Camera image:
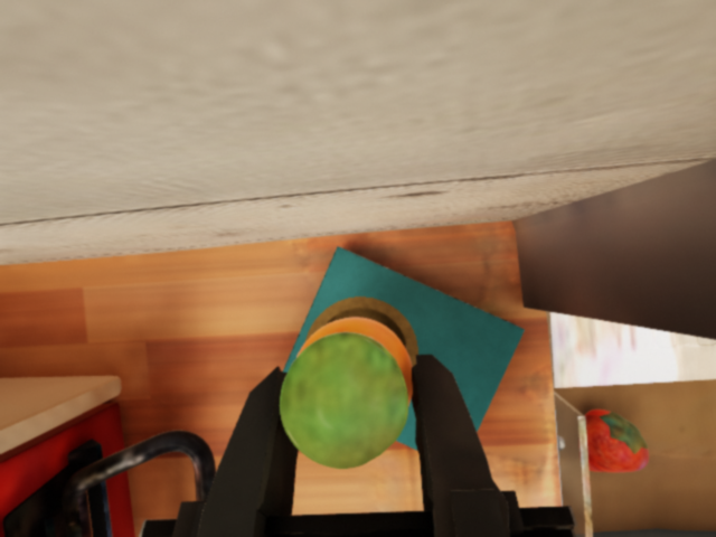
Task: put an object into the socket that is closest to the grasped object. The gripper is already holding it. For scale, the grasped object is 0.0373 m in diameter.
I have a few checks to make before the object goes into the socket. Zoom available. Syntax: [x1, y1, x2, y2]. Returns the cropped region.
[210, 230, 490, 510]
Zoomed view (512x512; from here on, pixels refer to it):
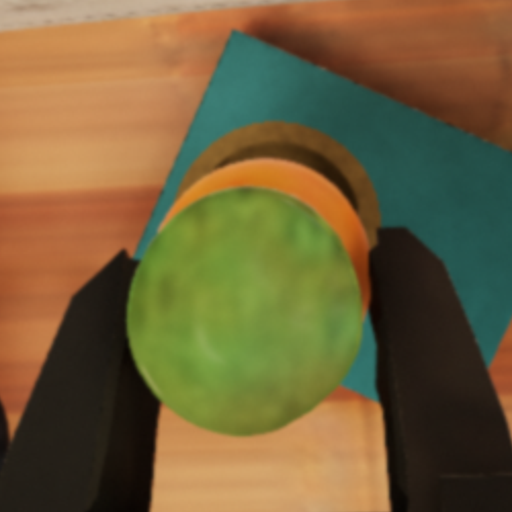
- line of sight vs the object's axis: 11°
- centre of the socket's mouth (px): (275, 225)

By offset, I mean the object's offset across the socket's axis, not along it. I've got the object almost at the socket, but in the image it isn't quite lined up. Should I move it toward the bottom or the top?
bottom
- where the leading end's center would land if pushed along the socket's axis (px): (279, 209)

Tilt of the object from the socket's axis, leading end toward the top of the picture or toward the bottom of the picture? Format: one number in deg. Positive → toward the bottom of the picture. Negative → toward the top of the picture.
6

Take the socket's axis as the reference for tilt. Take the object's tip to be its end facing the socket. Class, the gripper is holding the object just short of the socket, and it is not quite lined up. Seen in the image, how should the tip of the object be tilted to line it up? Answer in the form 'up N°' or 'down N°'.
up 6°
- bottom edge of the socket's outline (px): (275, 310)

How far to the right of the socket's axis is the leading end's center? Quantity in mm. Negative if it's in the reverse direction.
0.9

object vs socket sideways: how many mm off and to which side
0.9 mm, right
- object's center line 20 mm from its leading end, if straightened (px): (259, 290)
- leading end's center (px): (267, 256)
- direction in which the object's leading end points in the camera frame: [0.07, 0.08, 0.99]
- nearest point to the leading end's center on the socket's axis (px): (262, 277)
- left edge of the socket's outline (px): (190, 224)
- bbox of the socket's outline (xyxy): [191, 141, 360, 310]
